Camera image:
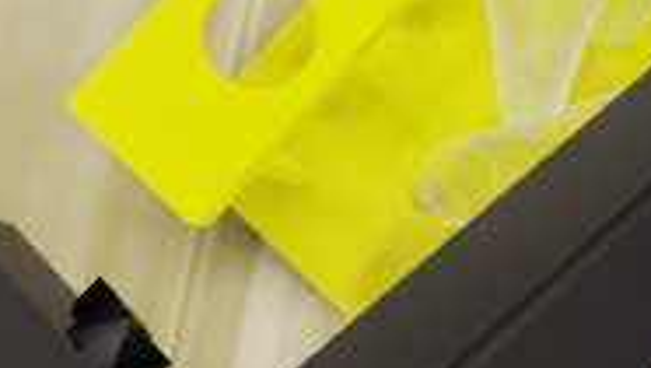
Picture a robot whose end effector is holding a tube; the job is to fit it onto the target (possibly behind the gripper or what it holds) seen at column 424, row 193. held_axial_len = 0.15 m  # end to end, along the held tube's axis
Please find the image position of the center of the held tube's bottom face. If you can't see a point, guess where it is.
[460, 182]
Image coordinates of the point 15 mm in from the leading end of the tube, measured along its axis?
[492, 176]
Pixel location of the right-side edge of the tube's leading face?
[500, 183]
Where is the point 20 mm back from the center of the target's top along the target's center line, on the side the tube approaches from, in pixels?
[414, 186]
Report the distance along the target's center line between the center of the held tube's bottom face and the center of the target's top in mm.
Can't tell exactly from nearly end-on: roughly 0 to 11 mm. A side view would settle it.
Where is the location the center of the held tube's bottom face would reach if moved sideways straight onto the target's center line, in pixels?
[422, 192]
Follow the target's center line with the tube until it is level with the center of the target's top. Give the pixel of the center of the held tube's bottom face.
[461, 183]
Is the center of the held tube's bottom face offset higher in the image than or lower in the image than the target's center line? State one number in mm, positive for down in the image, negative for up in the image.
-1.7
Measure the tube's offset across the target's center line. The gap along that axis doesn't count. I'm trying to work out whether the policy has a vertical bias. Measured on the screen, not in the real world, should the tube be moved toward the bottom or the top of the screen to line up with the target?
Bottom
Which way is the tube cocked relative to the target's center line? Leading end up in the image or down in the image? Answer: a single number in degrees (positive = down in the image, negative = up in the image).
0
